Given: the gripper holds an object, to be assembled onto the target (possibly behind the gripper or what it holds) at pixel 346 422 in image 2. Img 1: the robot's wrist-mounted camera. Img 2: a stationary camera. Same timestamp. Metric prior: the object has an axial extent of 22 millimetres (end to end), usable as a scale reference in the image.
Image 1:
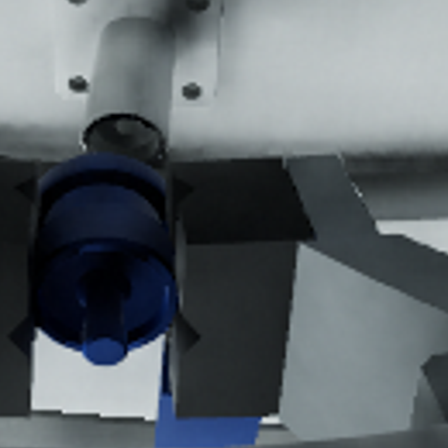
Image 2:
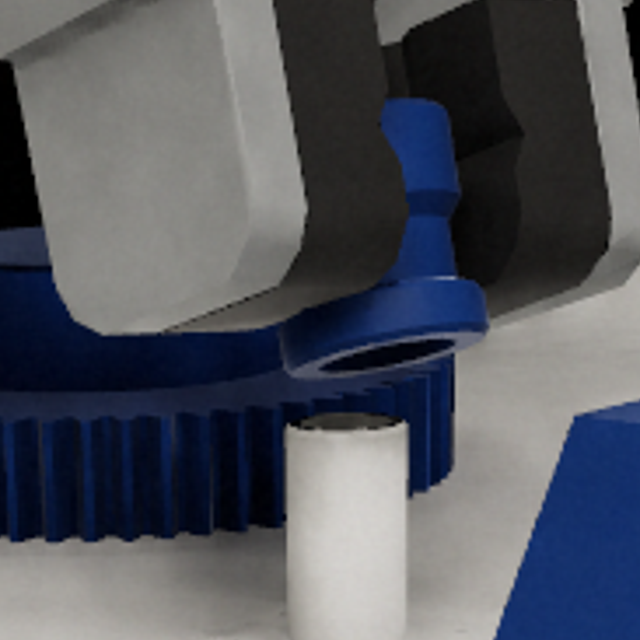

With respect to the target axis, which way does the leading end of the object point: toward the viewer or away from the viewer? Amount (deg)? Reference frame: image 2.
toward, 17 degrees

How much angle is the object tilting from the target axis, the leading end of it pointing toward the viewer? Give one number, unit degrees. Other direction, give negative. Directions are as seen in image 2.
+17

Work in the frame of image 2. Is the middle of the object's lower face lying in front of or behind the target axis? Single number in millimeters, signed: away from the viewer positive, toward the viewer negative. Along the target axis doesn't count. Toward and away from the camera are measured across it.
-4

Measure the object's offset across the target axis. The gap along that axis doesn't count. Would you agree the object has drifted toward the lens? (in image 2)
Yes

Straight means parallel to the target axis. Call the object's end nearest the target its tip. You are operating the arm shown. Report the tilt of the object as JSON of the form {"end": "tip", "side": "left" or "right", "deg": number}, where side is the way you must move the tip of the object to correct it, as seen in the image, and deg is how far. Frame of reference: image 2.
{"end": "tip", "side": "left", "deg": 9}

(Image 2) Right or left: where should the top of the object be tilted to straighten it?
right

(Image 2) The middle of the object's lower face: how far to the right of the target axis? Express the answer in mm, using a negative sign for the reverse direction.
+3

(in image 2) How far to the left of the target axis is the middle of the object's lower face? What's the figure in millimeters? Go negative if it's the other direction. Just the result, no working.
-3
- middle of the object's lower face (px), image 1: (101, 212)
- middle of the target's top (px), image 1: (123, 142)
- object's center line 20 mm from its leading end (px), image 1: (104, 340)
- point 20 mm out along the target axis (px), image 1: (101, 309)
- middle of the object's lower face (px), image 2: (387, 356)
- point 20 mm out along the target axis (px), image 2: (344, 106)
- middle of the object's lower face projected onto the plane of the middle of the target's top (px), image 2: (387, 432)
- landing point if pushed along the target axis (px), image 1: (107, 175)

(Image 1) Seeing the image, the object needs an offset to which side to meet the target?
The right

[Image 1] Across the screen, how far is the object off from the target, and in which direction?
1 mm to the left
